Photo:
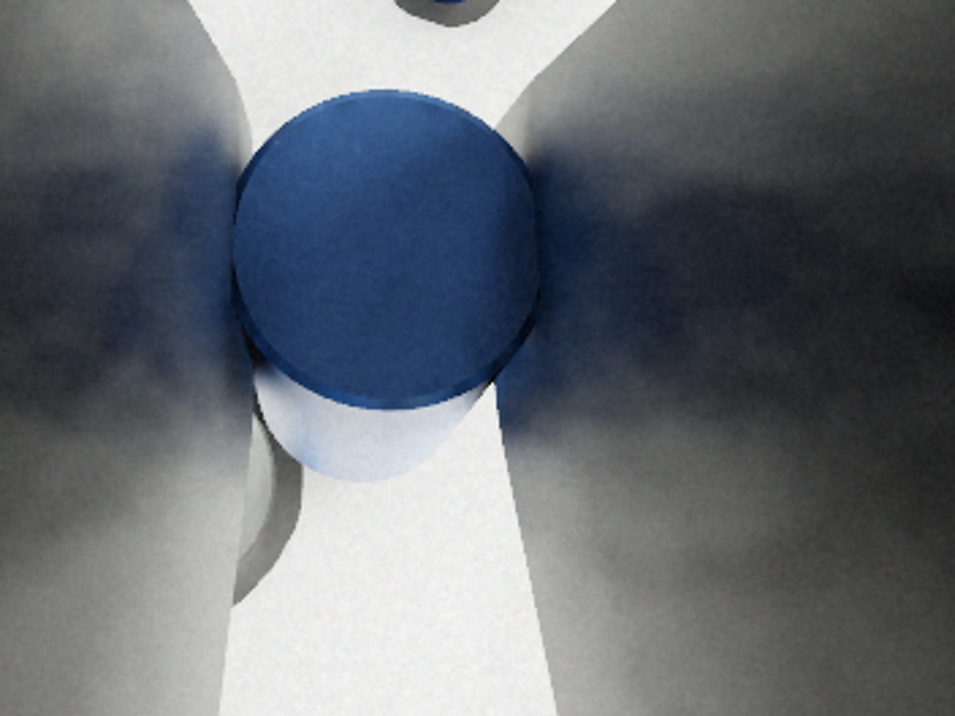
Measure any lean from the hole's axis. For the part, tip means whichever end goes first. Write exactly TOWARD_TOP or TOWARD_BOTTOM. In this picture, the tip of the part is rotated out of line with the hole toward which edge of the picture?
TOWARD_BOTTOM

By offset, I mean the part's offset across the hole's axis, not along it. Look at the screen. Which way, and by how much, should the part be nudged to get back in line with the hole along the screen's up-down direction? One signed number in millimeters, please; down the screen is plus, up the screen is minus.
+8 mm

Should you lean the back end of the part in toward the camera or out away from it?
away

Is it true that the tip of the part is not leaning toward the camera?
Yes

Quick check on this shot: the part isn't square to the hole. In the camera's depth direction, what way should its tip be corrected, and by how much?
Toward the camera, 20°

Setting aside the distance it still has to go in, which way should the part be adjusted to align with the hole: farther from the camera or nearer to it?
Nearer
